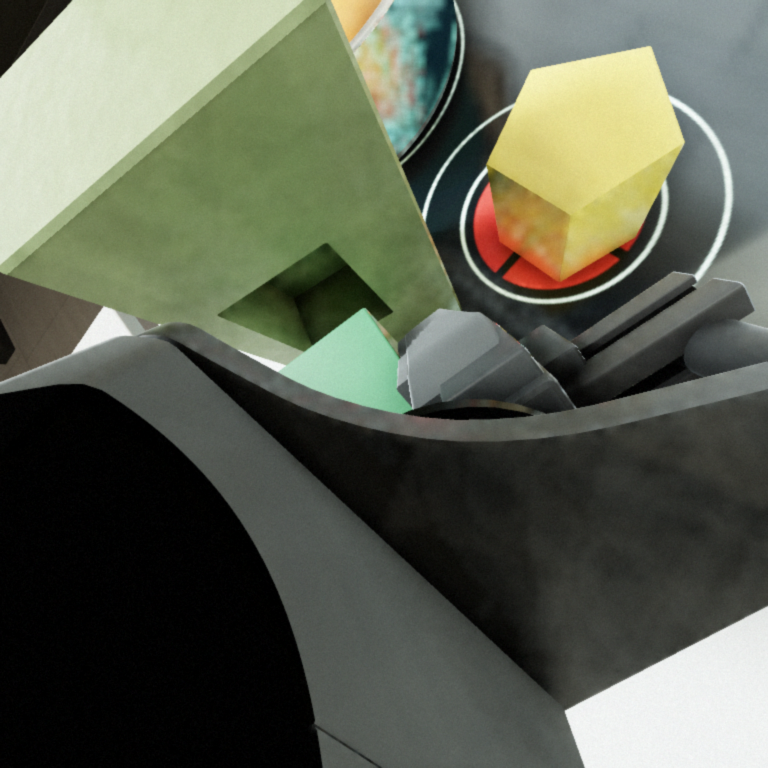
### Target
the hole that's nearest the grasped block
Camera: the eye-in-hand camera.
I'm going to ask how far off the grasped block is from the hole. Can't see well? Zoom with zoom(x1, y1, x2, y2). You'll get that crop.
zoom(120, 130, 430, 440)
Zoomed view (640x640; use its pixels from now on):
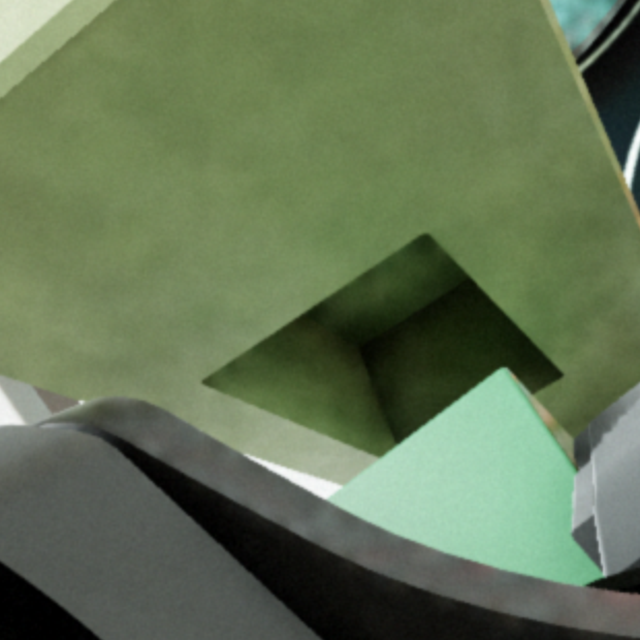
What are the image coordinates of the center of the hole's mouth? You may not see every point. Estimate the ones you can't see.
(412, 378)
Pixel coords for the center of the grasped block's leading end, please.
(458, 477)
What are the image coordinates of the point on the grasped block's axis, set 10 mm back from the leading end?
(504, 547)
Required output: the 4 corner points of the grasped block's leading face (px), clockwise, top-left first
(282, 529), (503, 362), (577, 442), (430, 548)
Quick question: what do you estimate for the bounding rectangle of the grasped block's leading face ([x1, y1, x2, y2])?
[282, 362, 577, 548]
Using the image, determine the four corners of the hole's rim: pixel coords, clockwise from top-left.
(198, 382), (426, 231), (565, 375), (404, 468)
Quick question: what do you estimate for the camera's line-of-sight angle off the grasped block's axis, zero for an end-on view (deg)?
73
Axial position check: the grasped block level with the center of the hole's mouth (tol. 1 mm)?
no
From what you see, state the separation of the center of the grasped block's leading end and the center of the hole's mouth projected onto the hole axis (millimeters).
13.9
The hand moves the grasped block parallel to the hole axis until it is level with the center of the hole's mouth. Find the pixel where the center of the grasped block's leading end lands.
(417, 378)
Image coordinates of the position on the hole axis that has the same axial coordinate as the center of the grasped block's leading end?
(454, 478)
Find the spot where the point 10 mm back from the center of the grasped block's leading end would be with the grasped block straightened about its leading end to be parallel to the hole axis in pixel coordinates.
(490, 553)
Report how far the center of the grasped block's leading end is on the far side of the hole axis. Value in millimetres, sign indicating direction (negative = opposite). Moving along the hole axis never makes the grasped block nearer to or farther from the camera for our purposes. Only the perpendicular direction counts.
0.3
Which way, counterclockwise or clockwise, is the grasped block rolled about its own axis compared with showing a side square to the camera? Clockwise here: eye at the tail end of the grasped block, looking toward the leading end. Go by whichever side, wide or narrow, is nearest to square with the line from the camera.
counterclockwise
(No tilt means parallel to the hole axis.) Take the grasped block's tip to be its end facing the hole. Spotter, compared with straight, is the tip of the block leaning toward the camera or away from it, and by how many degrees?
Toward the camera, 4°
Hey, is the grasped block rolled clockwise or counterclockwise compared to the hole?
clockwise
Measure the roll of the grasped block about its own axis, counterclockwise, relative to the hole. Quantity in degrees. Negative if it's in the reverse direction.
-5
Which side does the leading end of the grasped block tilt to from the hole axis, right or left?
left
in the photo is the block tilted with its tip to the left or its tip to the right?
left
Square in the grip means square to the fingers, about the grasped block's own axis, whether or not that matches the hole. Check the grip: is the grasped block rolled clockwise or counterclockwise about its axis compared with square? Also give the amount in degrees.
8° clockwise
